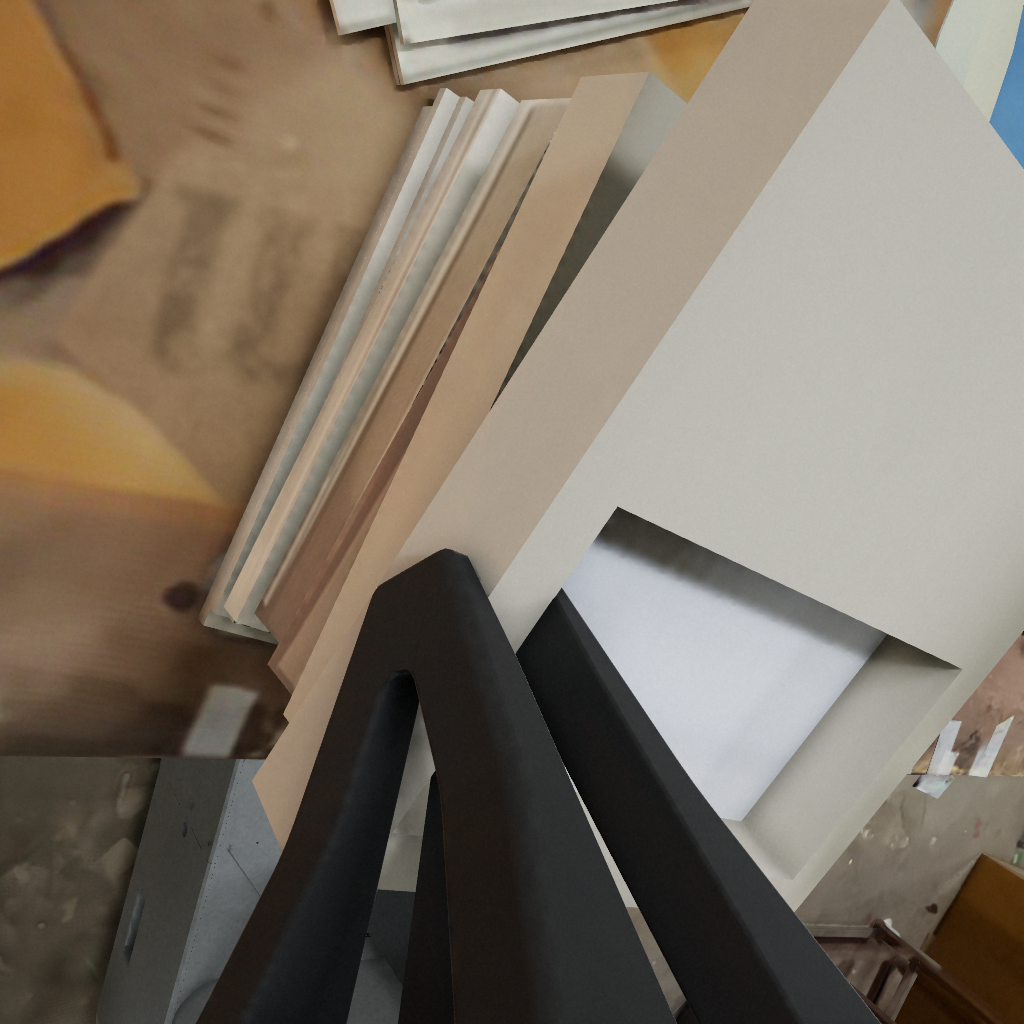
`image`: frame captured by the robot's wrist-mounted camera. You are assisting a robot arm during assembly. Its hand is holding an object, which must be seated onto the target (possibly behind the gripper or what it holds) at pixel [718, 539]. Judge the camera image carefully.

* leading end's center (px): [745, 543]
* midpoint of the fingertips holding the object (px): [461, 574]
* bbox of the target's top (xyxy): [318, 67, 1008, 859]
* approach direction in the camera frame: [-0.51, -0.29, 0.81]
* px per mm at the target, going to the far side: 3.7
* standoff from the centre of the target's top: 23.1 mm
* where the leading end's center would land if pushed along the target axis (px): [657, 502]

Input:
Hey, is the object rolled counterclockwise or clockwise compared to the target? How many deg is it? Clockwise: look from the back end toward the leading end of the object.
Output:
clockwise, 1°

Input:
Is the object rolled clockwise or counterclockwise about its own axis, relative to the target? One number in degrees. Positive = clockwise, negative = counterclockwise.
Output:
+1

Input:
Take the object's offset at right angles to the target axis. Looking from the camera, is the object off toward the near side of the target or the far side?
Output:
Near side

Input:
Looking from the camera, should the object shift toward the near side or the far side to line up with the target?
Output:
Far side

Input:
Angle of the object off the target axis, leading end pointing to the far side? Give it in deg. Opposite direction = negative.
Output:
-5

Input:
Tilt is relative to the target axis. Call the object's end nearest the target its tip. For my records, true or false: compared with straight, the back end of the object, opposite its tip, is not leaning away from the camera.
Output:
False

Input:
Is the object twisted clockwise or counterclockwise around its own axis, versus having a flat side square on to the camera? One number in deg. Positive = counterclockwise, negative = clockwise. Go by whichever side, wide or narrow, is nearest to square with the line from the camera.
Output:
+8

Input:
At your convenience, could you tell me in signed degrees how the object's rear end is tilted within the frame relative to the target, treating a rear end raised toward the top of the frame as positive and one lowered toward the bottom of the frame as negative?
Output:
-12°
